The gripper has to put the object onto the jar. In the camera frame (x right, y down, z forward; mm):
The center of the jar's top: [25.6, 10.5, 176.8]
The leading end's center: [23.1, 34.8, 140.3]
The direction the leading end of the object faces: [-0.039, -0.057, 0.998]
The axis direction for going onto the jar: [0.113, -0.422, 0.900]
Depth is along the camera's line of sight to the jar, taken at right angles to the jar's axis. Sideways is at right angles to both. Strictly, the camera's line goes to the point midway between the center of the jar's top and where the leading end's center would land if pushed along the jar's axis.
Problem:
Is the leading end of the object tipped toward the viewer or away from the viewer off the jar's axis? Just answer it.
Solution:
away
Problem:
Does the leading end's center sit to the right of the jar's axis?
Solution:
yes
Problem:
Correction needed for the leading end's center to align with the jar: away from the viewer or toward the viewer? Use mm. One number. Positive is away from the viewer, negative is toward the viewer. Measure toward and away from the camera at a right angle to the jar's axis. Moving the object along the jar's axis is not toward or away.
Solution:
-6.7
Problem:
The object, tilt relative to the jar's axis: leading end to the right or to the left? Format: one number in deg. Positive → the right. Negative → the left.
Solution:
-10
